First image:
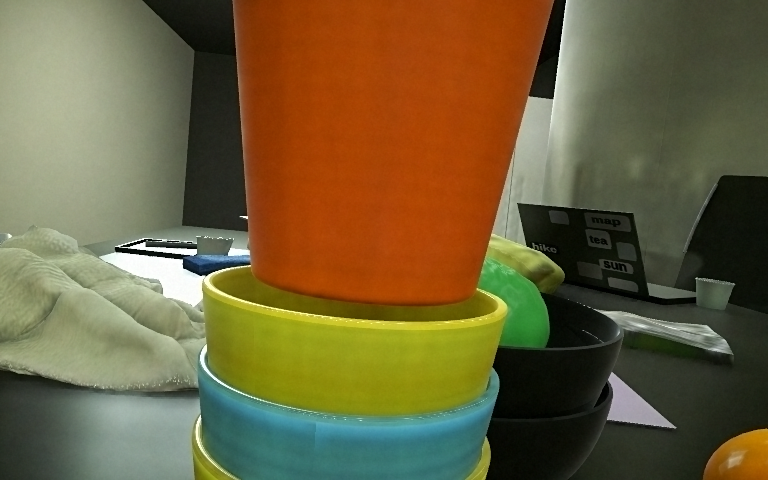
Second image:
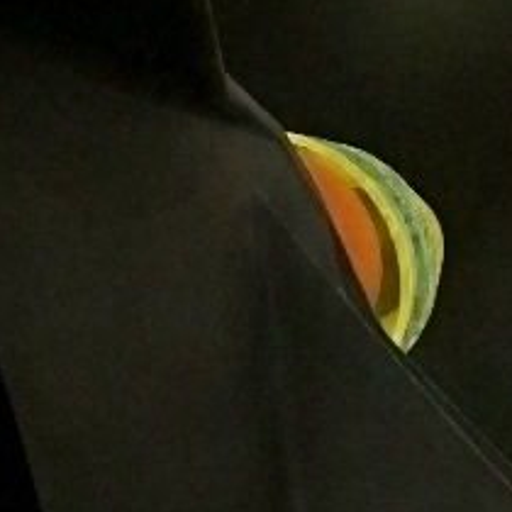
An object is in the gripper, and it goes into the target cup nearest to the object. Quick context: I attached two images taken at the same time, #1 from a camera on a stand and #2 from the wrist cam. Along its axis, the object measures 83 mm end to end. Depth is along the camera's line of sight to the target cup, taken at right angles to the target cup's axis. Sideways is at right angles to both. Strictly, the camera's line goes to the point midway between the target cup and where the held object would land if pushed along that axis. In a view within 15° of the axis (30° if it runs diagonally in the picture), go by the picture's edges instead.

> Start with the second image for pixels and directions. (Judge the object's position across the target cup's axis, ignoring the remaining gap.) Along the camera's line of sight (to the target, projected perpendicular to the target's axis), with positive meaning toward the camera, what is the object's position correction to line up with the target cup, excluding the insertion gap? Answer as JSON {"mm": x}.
{"mm": -7.1}
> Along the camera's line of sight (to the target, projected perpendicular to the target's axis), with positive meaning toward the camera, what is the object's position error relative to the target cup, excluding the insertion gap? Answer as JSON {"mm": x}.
{"mm": 7.1}
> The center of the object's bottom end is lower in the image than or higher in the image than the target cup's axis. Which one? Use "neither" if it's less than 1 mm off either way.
Higher
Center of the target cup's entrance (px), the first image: [357, 287]
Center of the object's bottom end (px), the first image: [363, 284]
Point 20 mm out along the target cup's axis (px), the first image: [364, 211]
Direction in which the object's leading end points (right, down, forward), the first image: [-0.10, 0.99, 0.07]
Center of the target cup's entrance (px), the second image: [252, 283]
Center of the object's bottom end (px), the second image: [271, 264]
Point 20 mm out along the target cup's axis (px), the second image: [213, 292]
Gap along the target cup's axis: 2.2 mm
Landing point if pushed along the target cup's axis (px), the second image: [275, 263]
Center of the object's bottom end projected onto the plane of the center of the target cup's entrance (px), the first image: [363, 293]
